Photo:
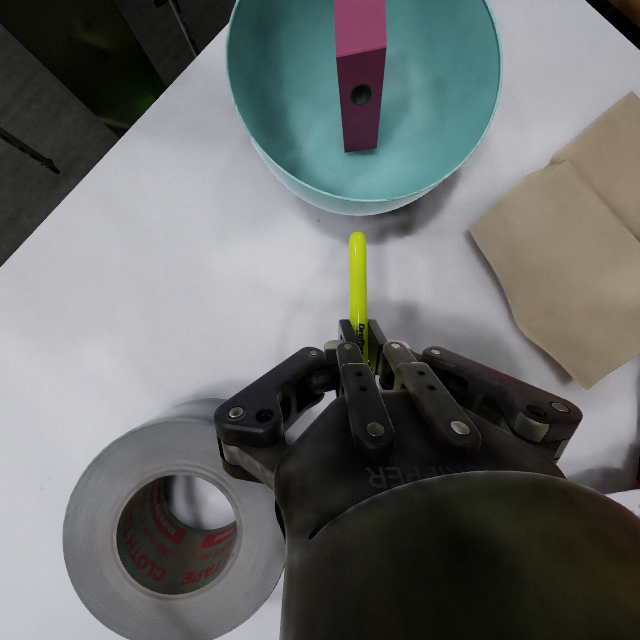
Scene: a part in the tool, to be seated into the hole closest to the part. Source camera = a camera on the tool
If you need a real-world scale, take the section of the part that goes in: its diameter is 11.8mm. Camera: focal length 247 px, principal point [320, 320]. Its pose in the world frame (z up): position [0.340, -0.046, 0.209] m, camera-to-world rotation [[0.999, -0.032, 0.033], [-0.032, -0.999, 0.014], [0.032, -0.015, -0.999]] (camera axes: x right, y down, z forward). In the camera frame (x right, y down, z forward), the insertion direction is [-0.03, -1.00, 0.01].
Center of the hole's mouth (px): [361, 94]
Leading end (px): [357, 233]
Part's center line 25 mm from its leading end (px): [357, 269]
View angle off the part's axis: 68°
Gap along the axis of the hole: 87.2 mm
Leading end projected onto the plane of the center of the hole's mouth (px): [352, 106]
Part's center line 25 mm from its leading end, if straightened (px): [358, 270]
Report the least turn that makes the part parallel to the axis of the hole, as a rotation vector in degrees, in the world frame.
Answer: [2, 0, 1]
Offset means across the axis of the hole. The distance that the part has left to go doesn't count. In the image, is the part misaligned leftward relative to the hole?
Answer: Yes
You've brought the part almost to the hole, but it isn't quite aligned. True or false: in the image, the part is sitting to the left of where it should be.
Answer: True
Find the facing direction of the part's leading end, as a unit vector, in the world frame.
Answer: [0.03, 1.00, -0.03]
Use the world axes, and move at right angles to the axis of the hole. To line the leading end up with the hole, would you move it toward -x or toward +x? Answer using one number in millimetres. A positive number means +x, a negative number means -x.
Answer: 3.8
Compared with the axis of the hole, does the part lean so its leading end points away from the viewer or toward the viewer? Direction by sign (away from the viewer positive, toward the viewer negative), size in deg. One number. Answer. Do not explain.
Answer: 2
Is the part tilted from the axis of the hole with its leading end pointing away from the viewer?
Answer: Yes
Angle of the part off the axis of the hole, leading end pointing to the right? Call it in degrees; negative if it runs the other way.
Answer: 1
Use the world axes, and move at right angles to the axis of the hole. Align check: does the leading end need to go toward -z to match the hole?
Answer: No
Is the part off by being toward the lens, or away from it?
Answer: Away from the lens, 7.8 mm.
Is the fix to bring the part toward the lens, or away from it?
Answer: Toward the lens, 7.8 mm.
